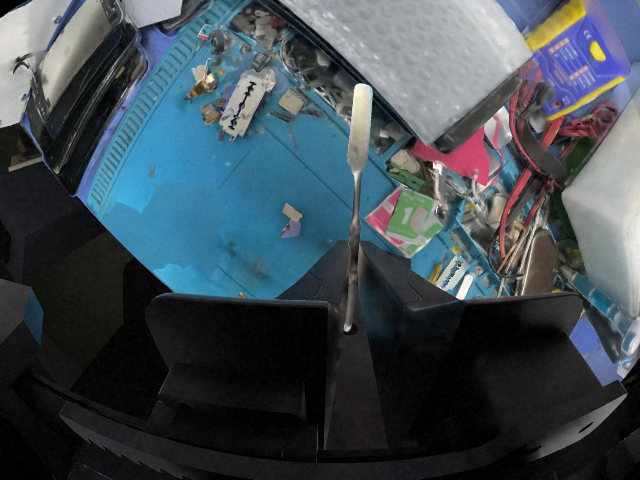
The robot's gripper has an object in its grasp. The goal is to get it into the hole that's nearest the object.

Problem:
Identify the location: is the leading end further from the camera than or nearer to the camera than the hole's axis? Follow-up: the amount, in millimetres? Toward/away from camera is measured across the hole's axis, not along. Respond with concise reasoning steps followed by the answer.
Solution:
Leading end at [346, 329], hole at [347, 327]
Gap along the axis ≈ 1.0 mm
Pushed straight in, it lands at [346, 330]
Its miss has a component of 3.1 px nearer to the camera
Scale that way ≈ 1.34 px/mm
Offset = 3.1 / 1.34 = 2.3 mm
So: nearer, 2.3 mm

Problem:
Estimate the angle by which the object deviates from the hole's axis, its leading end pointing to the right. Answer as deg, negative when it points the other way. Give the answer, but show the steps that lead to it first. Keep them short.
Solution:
Leading end at [346, 329]
50 mm back along its center line: [355, 230]
If it were straight, that would be at [381, 230]
The difference has a component of 24.3 px to the left
At about 2.66 px/mm, that's 24.3 / 2.66 = 9.1 mm
Its back end leans asin(9.1 / 50) = 10° that way, so its leading end points to the right
So: 10

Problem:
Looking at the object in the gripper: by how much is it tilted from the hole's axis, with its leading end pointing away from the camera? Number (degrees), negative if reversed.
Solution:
6

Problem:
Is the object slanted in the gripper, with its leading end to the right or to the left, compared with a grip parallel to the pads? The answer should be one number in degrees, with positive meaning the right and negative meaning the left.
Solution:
-1
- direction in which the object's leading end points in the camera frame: [-0.01, 0.89, 0.45]
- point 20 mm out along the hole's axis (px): [359, 293]
